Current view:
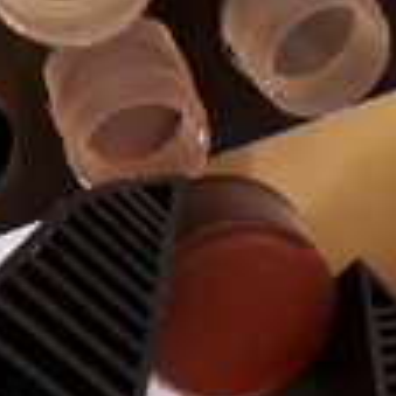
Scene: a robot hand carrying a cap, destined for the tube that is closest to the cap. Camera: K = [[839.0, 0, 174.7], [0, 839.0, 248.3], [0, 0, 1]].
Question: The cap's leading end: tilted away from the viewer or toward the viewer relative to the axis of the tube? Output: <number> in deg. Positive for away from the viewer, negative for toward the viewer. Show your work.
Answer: Leading end at [211, 267]
10 mm back along its center line: [225, 300]
If it were straight, that would be at [230, 313]
The difference has a component of 12.0 px toward the viewer
At about 4.71 px/mm, that's 12.0 / 4.71 = 2.5 mm
Its tail end leans asin(2.5 / 10) = 14° that way, so its leading end points away from the viewer
Final answer: 14
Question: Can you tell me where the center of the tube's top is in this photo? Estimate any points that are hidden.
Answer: [143, 155]
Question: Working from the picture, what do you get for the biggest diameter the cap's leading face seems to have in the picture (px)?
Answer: 203 px
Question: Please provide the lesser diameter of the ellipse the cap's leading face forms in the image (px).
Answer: 175 px
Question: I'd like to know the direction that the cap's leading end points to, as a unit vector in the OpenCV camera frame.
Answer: [-0.16, -0.45, 0.88]
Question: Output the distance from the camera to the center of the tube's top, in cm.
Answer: 15.6 cm
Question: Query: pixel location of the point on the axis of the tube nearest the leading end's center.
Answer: [190, 285]
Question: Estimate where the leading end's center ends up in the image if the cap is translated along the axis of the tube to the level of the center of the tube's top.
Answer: [160, 139]
